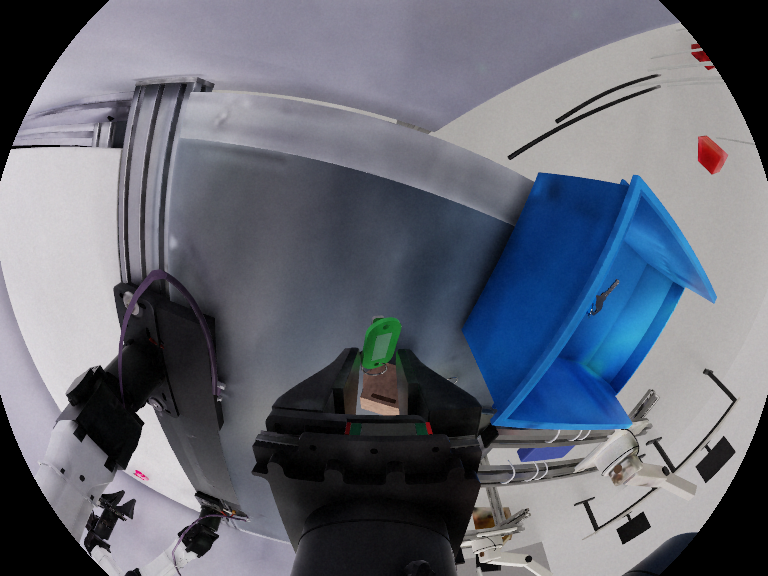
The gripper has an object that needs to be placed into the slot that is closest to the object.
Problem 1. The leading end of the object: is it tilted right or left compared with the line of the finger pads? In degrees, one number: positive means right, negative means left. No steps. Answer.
-7
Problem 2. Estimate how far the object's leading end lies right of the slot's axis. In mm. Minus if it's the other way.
-7.8
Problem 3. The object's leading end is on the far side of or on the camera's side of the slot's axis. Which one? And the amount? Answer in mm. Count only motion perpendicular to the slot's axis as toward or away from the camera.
far side, 4.5 mm
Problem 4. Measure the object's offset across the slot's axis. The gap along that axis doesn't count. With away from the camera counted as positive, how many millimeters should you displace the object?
-4.5 mm
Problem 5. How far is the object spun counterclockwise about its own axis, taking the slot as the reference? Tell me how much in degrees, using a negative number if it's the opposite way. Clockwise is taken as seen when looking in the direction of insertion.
22
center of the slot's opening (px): (383, 398)
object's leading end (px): (373, 375)
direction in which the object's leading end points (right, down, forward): [-0.14, 0.74, 0.65]
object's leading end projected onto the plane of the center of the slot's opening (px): (373, 393)
